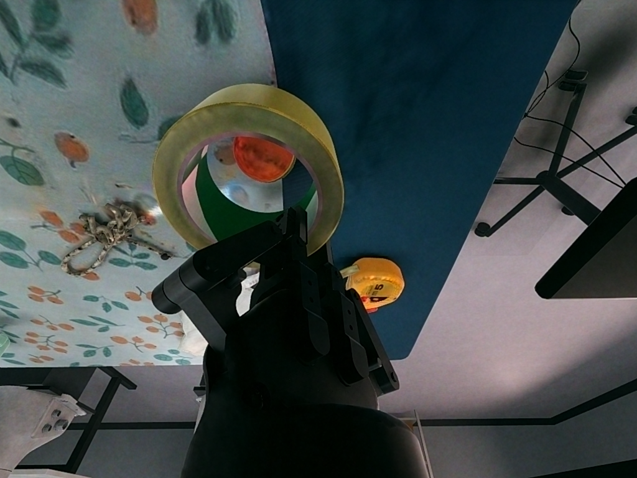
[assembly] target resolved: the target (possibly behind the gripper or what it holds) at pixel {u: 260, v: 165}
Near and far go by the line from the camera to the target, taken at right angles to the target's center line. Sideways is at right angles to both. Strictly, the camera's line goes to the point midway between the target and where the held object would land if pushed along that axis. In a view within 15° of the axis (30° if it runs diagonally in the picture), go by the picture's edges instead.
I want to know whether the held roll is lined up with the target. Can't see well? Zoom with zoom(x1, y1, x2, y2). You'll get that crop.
zoom(120, 40, 350, 270)
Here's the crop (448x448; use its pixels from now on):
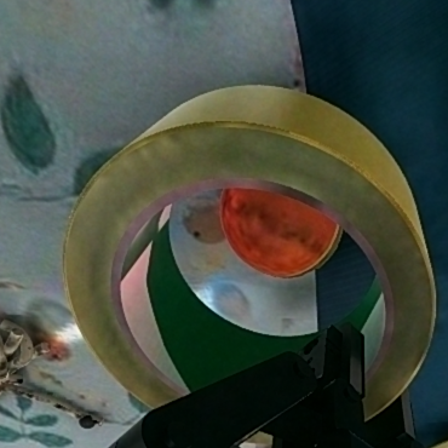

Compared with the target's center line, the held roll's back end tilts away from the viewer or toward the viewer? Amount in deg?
Toward, 4°

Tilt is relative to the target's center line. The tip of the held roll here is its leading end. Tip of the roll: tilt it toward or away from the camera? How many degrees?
Toward, 4°

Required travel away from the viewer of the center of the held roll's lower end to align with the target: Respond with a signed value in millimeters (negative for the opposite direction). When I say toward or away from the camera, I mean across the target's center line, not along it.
1.7

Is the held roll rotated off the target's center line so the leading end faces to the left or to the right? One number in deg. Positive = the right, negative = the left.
0

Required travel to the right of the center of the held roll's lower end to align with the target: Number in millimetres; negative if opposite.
-1.6

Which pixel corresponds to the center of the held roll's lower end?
(276, 249)

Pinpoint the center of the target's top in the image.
(273, 243)

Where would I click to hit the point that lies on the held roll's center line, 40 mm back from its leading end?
(261, 306)

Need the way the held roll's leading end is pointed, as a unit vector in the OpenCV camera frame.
[-0.04, -0.63, 0.78]

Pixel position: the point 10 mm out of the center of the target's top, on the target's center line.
(269, 257)

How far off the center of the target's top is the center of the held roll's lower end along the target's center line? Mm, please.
6.3 mm

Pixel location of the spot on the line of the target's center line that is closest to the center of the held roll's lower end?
(271, 251)

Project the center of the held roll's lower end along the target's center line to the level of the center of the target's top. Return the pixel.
(279, 241)
